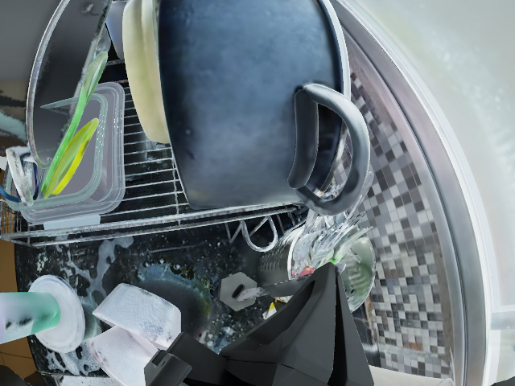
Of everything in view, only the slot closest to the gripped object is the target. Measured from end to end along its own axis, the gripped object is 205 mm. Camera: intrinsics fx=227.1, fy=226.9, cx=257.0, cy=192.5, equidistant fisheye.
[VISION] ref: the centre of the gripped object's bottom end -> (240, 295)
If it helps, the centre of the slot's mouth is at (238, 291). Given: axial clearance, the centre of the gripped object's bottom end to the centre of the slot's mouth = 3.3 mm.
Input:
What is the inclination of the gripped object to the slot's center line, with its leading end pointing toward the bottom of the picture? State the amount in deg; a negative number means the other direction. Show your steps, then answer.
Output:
Leading end at (240, 295)
50 mm back along its center line: (252, 293)
If it were straight, that would be at (248, 299)
The difference has a component of 6.2 px toward the top of the picture
At about 0.86 px/mm, that's 6.2 / 0.86 = 7.2 mm
Its tail end leans asin(7.2 / 50) = 8° that way, so its leading end points toward the bottom of the picture
Final answer: 8

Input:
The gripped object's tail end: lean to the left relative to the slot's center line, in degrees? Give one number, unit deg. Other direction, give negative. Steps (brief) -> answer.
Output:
Leading end at (240, 295)
50 mm back along its center line: (252, 293)
If it were straight, that would be at (248, 299)
The difference has a component of 4.0 px to the right
At about 0.87 px/mm, that's 4.0 / 0.87 = 4.6 mm
Its tail end leans asin(4.6 / 50) = 5° that way, so its leading end points to the left
Final answer: -5
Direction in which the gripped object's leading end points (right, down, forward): [-0.33, 0.46, 0.83]
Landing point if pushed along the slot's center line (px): (240, 295)
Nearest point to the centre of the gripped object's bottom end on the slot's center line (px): (238, 291)
